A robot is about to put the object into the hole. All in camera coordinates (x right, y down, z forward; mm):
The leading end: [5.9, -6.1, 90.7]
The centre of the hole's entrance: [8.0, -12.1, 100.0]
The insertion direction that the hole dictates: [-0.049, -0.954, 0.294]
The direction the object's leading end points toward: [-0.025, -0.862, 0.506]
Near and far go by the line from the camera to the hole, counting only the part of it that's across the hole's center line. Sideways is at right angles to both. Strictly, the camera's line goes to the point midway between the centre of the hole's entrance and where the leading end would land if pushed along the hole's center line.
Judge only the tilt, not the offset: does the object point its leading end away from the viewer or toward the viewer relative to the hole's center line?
Away
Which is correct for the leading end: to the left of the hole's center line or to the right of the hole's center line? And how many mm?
Left, 2 mm
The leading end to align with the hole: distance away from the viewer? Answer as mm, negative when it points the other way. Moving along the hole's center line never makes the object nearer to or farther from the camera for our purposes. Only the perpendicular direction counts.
7
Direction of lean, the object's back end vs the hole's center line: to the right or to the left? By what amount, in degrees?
0 deg
